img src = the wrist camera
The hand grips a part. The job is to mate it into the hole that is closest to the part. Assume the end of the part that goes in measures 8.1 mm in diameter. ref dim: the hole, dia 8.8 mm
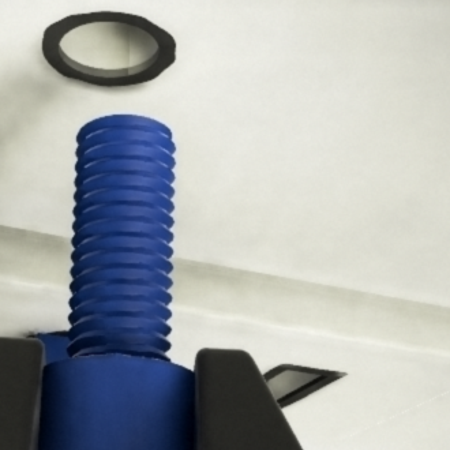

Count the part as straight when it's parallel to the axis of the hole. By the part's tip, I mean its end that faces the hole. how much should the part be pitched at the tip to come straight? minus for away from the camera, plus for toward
-3.2°
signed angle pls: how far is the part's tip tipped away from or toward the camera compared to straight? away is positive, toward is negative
-3.2°
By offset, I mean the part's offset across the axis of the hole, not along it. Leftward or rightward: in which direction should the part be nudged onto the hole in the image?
Leftward
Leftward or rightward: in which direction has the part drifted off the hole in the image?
Rightward
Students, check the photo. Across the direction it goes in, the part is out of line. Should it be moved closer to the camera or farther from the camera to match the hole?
Farther
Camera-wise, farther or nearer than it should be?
Nearer
